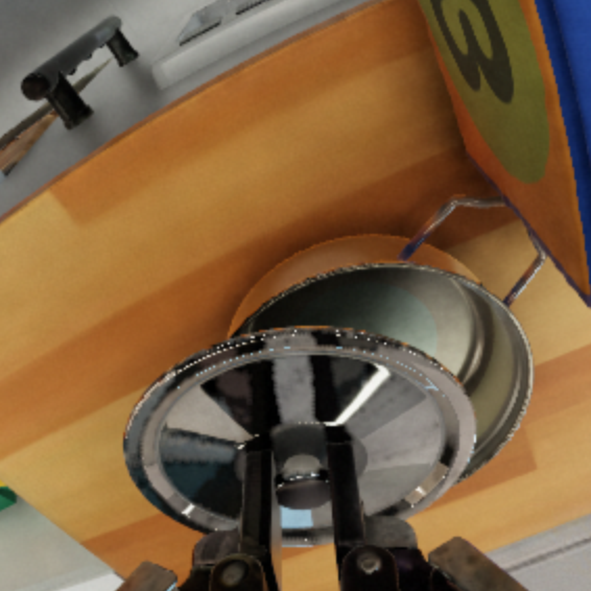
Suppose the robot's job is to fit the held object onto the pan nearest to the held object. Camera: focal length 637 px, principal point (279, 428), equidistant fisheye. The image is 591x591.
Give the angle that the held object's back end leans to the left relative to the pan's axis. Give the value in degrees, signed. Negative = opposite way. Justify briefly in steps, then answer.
Leading end at (301, 453)
10 mm back along its center line: (303, 483)
If it were straight, that would be at (303, 480)
The difference has a component of 0.6 px to the left
At about 3.68 px/mm, that's 0.6 / 3.68 = 0.2 mm
Its back end leans asin(0.2 / 10) = 1° that way, so its leading end points to the right
=> 1
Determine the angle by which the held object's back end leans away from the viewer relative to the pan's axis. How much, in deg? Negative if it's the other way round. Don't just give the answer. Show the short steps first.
Leading end at (301, 453)
10 mm back along its center line: (303, 483)
If it were straight, that would be at (303, 480)
The difference has a component of 2.7 px away from the viewer
At about 2.4 px/mm, that's 2.7 / 2.4 = 1.1 mm
Its back end leans asin(1.1 / 10) = 6° that way, so its leading end points toward the viewer
=> 6
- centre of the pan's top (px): (375, 408)
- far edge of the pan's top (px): (383, 510)
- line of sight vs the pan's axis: 44 degrees
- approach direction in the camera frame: [-0.04, -0.70, 0.71]
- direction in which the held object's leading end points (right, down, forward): [-0.04, -0.78, 0.63]
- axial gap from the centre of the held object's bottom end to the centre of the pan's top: 15.0 mm
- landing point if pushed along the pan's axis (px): (298, 417)
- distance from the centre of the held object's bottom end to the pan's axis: 23.0 mm
